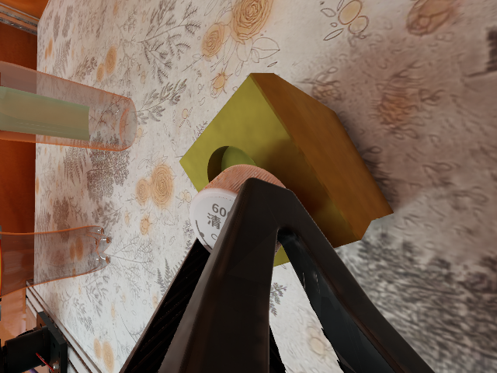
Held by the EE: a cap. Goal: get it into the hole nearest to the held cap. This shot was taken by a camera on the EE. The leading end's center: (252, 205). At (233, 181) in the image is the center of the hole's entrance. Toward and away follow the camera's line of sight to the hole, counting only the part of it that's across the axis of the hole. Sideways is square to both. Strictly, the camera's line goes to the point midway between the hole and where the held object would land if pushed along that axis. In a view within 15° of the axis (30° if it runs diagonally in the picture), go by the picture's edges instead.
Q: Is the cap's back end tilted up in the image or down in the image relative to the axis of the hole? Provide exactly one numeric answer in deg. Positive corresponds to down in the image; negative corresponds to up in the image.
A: 10.5
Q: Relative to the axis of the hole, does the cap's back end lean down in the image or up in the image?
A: down
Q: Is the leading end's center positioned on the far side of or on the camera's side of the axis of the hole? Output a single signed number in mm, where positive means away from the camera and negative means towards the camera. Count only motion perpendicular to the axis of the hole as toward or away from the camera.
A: -16.8
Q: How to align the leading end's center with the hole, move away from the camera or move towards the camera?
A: away
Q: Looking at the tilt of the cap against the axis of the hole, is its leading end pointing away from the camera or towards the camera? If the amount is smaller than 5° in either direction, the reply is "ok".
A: ok
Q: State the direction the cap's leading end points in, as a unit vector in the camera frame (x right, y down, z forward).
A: [0.47, -0.46, 0.75]
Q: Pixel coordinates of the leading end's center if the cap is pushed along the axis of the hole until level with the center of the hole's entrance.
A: (274, 190)
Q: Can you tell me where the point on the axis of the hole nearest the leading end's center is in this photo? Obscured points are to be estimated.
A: (209, 193)
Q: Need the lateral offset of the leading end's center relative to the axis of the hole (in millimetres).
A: 20.0 mm
